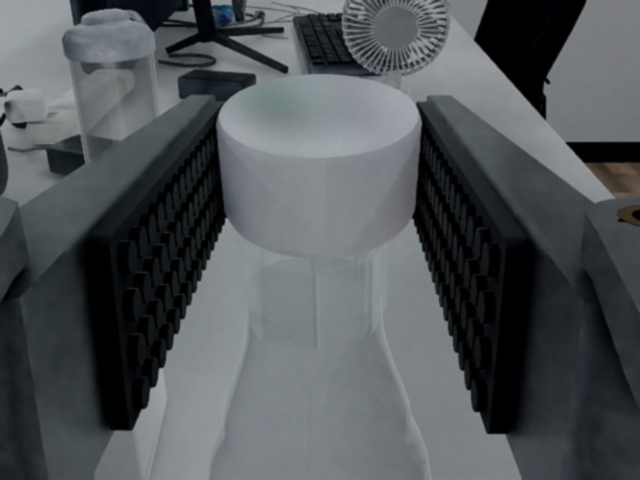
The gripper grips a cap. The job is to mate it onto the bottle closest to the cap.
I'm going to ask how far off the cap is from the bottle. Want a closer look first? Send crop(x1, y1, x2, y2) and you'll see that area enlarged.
crop(140, 0, 470, 330)
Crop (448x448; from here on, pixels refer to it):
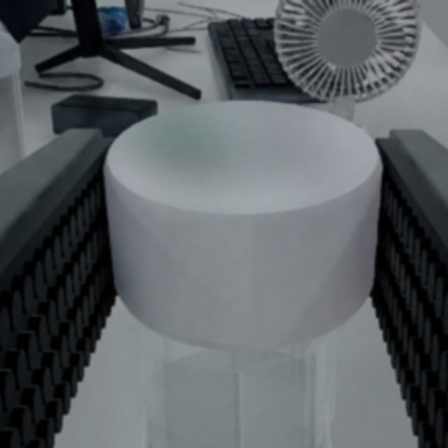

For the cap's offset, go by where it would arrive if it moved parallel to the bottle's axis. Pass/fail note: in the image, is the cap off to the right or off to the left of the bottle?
Off to the right

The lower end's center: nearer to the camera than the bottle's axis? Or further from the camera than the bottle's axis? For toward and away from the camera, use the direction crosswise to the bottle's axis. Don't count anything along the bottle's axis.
Nearer

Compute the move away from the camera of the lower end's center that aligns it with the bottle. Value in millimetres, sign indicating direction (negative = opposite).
+2

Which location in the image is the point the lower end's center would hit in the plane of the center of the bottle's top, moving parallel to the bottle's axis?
[244, 327]

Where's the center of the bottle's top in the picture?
[232, 321]

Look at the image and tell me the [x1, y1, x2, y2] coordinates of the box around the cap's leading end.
[117, 223, 371, 357]

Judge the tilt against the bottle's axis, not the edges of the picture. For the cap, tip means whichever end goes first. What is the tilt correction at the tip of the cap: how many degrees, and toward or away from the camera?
7° toward the camera

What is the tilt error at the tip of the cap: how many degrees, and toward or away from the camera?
7° away from the camera

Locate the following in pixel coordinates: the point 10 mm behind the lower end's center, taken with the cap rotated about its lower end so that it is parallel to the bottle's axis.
[243, 210]

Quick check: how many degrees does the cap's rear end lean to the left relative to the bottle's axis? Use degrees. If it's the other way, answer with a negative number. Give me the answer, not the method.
0
